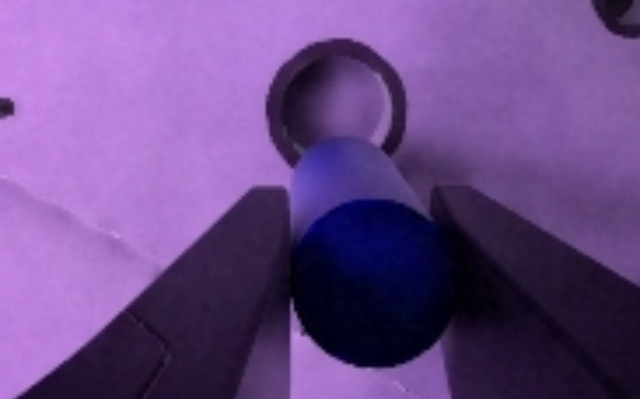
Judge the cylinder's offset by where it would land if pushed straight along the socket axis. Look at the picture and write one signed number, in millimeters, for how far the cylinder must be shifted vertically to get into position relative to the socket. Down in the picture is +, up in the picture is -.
-9.6 mm
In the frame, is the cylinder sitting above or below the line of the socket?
Below
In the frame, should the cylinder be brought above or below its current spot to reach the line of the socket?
Above
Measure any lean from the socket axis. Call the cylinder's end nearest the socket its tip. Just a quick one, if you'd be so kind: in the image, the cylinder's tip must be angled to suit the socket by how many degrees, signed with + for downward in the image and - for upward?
-5°
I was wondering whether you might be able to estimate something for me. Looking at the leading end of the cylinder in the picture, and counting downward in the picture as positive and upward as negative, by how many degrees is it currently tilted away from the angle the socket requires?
+5°
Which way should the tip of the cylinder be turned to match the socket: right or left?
Left
